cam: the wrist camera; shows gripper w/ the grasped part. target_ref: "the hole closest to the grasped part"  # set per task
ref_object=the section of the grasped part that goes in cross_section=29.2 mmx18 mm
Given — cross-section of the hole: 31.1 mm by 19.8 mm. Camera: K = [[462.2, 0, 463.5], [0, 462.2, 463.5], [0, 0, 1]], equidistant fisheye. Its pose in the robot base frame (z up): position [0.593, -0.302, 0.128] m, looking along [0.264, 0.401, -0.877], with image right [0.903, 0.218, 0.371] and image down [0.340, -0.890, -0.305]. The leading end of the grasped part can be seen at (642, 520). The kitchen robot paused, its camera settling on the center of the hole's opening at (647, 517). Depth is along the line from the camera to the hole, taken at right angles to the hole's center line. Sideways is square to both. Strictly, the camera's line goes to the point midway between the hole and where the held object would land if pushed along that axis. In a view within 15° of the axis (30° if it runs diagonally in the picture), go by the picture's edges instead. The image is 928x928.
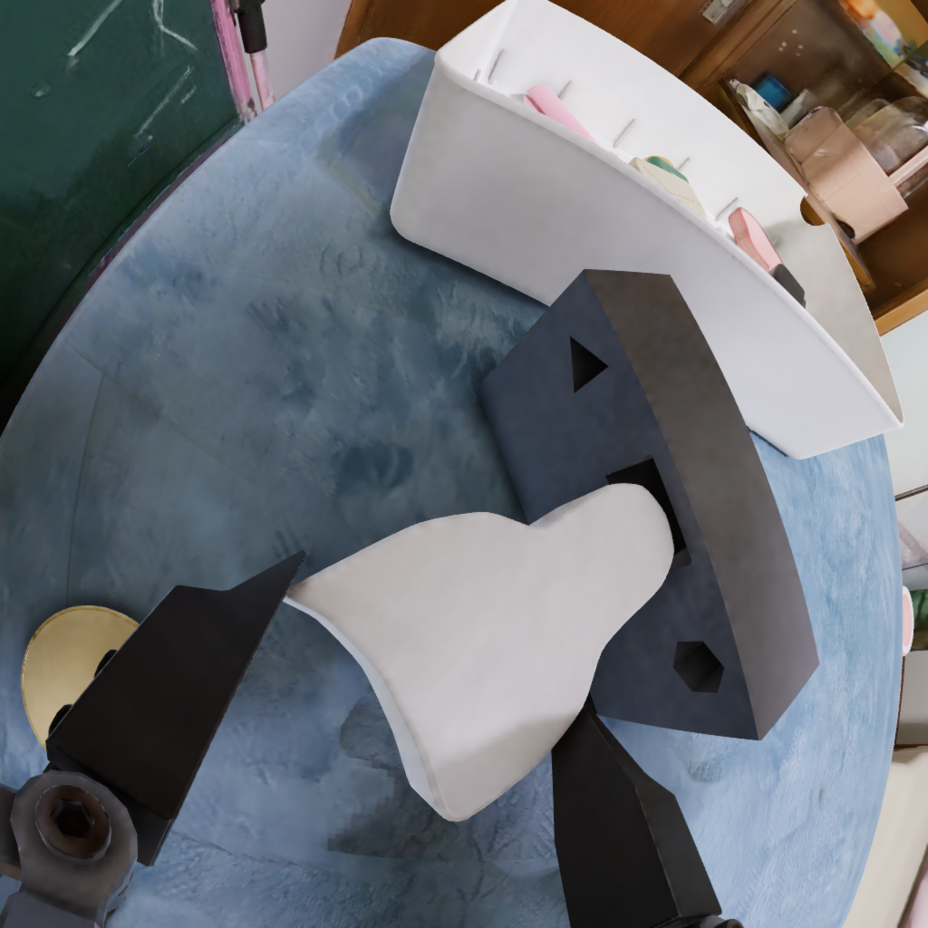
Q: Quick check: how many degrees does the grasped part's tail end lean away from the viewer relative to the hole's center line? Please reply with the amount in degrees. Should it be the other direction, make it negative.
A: -1

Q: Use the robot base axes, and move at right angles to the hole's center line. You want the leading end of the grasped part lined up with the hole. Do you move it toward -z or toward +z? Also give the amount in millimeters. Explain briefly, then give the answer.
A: Move toward the bottom of the picture ≈ -0.2 mm, along [0.57, -0.82, 0.10]
Move away from the viewer ≈ 0.3 mm, along [0.06, -0.08, -0.99]
z: -0.2 × 0.1 + 0.3 × -0.99 = -0.3 mm
Final answer: 0.3 mm -z

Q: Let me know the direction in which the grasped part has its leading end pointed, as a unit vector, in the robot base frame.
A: [0.73, 0.68, -0.04]

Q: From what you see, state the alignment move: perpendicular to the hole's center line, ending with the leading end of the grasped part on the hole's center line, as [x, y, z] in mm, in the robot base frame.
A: [-0.1, 0.2, -0.3]

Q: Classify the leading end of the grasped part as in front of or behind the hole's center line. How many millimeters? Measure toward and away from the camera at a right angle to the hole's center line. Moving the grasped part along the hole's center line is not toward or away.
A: 0.3 mm in front

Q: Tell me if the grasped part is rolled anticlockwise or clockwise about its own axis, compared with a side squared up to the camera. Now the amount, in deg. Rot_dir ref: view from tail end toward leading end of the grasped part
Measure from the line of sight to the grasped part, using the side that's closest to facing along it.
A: 14 deg clockwise

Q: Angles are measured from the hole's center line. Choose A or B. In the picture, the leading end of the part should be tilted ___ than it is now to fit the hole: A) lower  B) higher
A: A

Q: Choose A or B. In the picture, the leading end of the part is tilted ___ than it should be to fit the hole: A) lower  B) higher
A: B
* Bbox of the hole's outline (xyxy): [605, 453, 692, 574]
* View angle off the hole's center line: 44 deg
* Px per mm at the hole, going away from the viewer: 2.6
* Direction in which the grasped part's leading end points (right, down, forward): [0.79, -0.35, 0.50]
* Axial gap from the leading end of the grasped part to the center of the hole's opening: 2.5 mm
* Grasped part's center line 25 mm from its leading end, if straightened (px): (575, 552)
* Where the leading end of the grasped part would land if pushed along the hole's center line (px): (648, 517)
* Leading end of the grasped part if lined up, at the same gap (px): (641, 520)
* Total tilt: 9 deg
